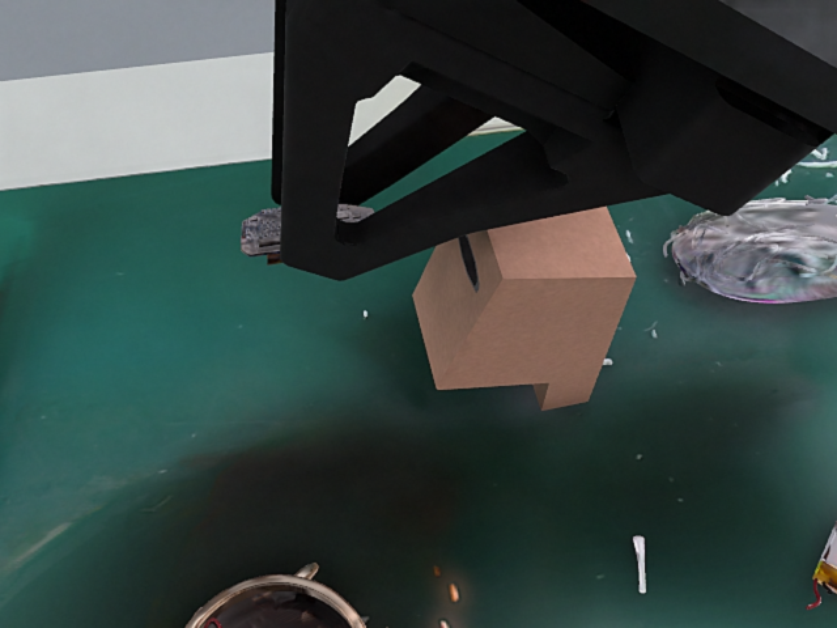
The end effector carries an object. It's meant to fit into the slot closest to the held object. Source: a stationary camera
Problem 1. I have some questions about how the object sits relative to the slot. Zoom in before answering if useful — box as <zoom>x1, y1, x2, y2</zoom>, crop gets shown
<zoom>180, 50, 570, 440</zoom>
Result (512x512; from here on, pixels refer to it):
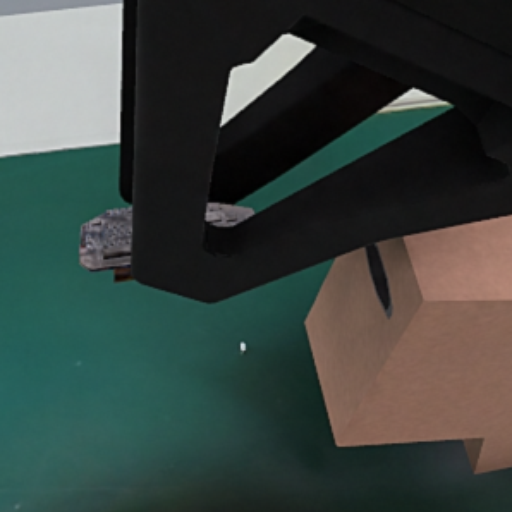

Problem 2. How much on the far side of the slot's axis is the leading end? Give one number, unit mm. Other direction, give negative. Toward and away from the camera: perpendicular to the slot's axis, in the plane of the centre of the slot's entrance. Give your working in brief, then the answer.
Leading end at [256, 220], slot at [376, 269]
Gap along the axis ≈ 15.8 mm
Pushed straight in, it lands at [348, 221]
Its miss has a component of 28.2 px away from the camera
Scale that way ≈ 2.47 px/mm
Offset = 28.2 / 2.47 = 11.4 mm
Answer: 11.4

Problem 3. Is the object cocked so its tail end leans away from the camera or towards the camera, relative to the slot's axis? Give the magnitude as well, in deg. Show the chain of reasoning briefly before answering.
If it were straight, the object would be seen about 72° from end-on
It's seen about 82° from end-on
Its tail end leans 82 - 72 = 10° away from the camera, so its leading end points towards the camera
Answer: 10° away

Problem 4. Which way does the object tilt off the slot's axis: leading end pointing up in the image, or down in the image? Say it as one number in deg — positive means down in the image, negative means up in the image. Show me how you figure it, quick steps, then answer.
Leading end at [256, 220]
20 mm back along its center line: [131, 238]
If it were straight, that would be at [132, 218]
The difference has a component of 19.7 px down in the image
At about 6.51 px/mm, that's 19.7 / 6.51 = 3.0 mm
Its tail end leans asin(3.0 / 20) = 9° that way, so its leading end points up in the image
Answer: -9

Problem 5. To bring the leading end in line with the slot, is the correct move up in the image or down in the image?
down
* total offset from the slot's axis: 13.7 mm
